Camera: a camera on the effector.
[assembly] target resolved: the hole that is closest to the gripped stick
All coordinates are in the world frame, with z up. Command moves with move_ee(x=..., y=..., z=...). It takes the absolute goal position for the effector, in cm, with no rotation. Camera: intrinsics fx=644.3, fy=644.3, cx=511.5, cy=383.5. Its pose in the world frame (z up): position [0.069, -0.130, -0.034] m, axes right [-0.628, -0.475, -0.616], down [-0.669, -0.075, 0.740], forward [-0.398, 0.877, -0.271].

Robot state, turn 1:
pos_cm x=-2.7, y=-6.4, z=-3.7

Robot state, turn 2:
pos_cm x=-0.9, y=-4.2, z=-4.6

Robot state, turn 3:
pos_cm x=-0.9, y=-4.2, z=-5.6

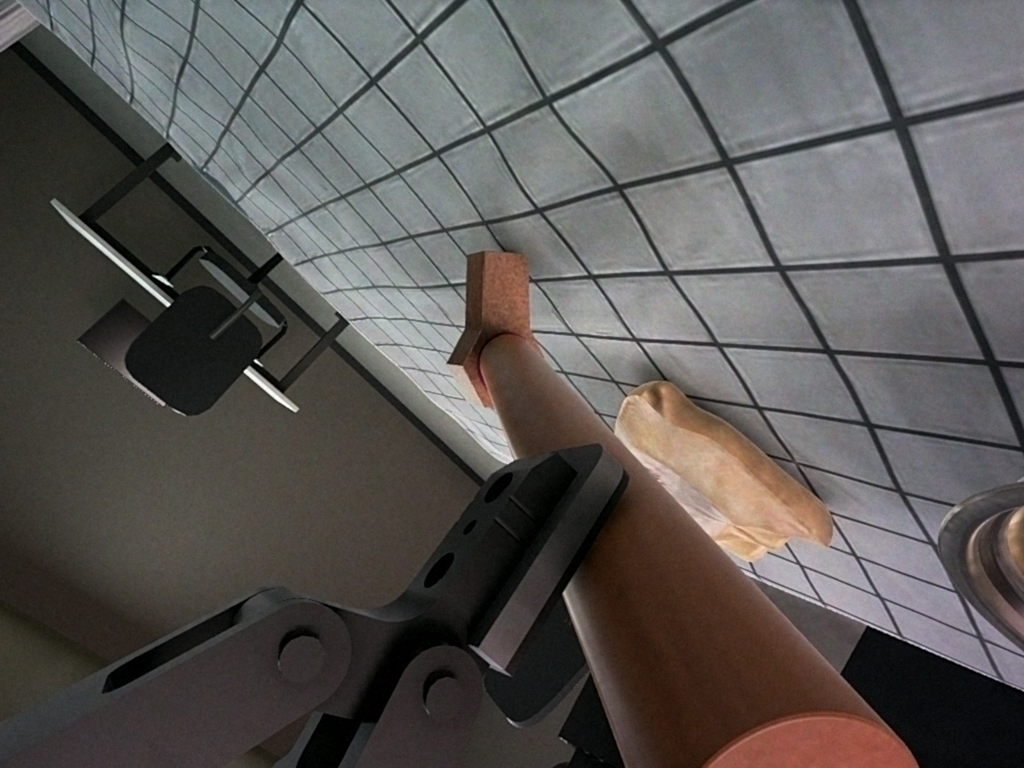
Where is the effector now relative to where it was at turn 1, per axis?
x=1.8, y=2.2, z=-1.9
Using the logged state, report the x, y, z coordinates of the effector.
x=-0.9, y=-4.2, z=-5.6
